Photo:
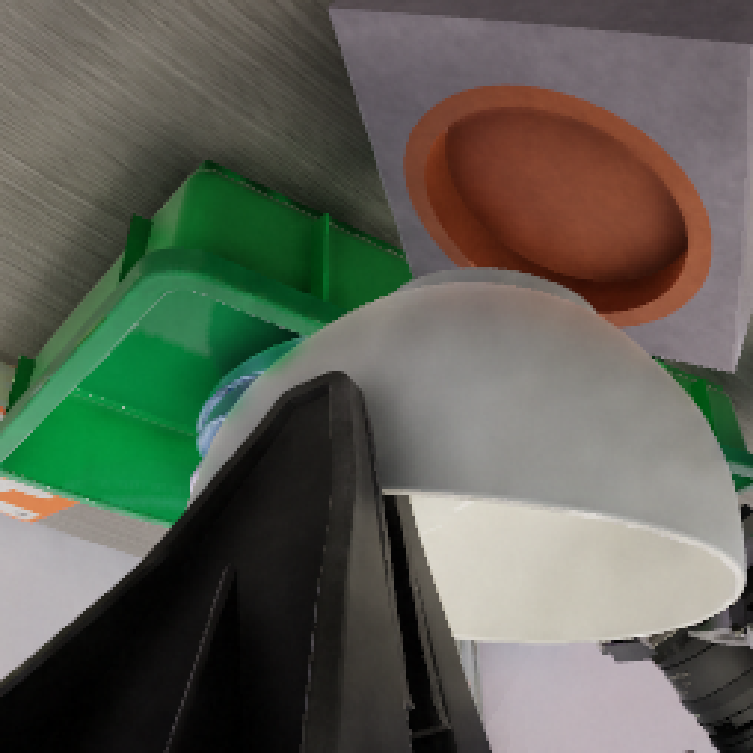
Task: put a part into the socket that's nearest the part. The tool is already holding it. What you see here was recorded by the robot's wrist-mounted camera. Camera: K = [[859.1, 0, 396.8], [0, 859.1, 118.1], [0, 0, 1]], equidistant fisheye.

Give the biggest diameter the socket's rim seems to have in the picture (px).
280

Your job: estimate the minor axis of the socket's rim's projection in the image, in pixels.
182

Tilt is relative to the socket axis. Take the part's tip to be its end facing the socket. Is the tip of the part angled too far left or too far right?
Too far left

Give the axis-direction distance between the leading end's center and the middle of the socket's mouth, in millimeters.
40

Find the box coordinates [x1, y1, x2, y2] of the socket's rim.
[424, 107, 687, 313]

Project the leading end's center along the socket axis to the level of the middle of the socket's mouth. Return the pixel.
[550, 219]

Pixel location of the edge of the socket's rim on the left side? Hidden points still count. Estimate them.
[427, 155]

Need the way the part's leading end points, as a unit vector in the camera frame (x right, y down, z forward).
[0.17, -0.70, 0.70]

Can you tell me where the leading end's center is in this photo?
[491, 329]

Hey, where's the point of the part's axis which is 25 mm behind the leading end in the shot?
[480, 419]

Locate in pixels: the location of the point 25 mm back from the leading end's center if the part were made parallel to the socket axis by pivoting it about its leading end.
[448, 408]
